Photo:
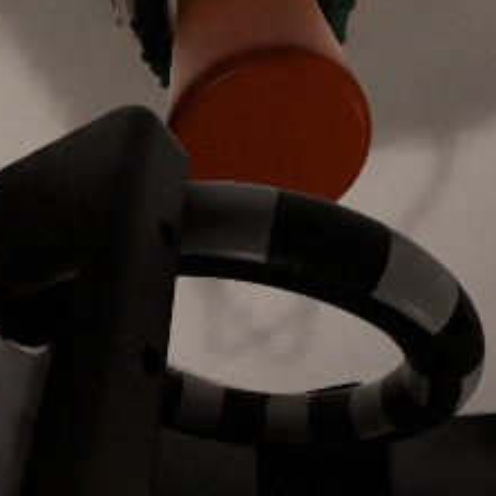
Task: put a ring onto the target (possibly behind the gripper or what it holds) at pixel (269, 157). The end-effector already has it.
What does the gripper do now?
Swing the ring's rear end 14 degrees right and 8 degrees closer to the camera, pivoting on its leading end. Shift the ring 7.7 mm right. Then push it straight on.
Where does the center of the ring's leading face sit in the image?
(244, 320)
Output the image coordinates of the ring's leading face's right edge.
(463, 338)
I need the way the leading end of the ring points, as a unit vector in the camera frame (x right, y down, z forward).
[0.18, -0.82, 0.55]
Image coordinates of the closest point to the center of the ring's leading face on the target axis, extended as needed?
(298, 315)
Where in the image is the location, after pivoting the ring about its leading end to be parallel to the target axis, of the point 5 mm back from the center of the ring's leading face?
(246, 349)
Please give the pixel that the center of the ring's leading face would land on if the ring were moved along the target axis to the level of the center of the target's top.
(229, 162)
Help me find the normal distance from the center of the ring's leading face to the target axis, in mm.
7.7 mm
